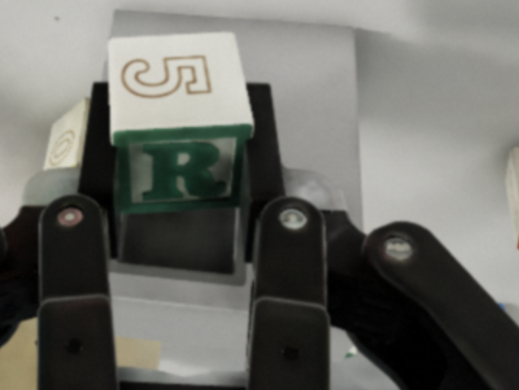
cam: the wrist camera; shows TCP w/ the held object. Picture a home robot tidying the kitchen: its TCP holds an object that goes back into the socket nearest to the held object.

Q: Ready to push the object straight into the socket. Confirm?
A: No. Swing the object's back end 12 degrees to the near side, pivoting on its leading end. Twist it 10 degrees clockwise, as seen from its back end. Move the object 1.5 mm right and 4.9 mm to the near side. Then push it straight in.
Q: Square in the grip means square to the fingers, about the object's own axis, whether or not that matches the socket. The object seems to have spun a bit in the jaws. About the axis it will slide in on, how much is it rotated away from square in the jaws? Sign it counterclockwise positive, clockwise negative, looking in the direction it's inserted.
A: 5°
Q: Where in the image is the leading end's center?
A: [175, 163]
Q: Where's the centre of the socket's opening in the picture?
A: [180, 213]
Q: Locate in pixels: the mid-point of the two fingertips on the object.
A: [180, 112]
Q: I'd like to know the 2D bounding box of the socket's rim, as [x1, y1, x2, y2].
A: [115, 158, 240, 275]
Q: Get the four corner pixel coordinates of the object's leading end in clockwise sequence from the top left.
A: [113, 122], [227, 116], [244, 209], [116, 216]
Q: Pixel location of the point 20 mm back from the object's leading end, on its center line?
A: [175, 108]
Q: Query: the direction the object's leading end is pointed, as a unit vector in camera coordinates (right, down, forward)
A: [0.03, 0.71, 0.70]
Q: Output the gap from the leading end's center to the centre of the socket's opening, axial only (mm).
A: 19.6
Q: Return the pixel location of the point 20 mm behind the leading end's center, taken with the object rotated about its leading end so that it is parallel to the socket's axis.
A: [175, 122]
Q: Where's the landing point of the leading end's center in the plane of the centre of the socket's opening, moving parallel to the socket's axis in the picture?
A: [174, 196]
